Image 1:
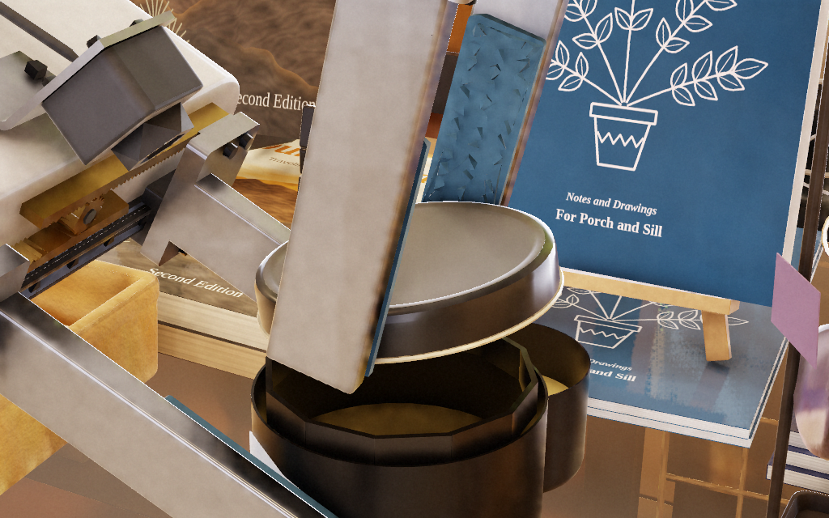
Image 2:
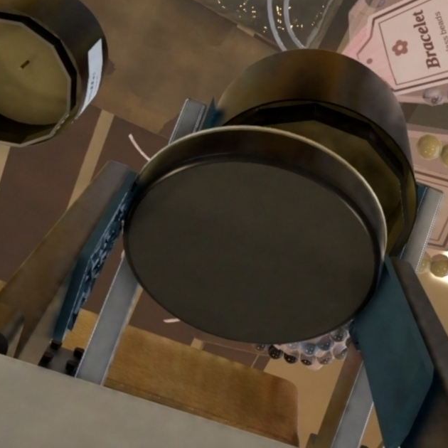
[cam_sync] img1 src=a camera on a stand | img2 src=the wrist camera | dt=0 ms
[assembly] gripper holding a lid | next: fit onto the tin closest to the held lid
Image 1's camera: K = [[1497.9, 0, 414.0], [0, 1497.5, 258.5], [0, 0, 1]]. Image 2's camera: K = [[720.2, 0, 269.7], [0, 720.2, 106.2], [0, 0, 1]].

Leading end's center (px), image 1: (409, 296)
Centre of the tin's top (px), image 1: (399, 368)
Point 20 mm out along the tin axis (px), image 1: (400, 283)
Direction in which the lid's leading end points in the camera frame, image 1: [0.13, 0.92, 0.36]
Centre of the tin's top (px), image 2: (300, 213)
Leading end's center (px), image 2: (255, 231)
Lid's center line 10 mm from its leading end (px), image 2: (249, 259)
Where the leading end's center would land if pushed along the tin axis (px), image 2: (260, 206)
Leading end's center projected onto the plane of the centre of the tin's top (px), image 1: (409, 344)
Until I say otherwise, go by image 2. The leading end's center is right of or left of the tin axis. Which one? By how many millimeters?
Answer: Left, 11.2 mm
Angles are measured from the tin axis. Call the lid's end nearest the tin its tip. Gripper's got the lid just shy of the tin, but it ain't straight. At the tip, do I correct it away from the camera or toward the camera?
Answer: Away
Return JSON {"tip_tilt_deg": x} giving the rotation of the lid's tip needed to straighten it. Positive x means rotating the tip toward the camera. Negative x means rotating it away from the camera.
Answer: {"tip_tilt_deg": -9.0}
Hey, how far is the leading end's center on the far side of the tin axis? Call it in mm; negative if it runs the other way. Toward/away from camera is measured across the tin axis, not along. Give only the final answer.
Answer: -0.1
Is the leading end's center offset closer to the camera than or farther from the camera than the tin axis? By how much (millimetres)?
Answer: Closer, 0.1 mm
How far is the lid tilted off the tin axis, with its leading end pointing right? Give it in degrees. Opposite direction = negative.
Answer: +1.1
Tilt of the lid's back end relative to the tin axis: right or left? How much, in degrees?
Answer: Left, 1.1°
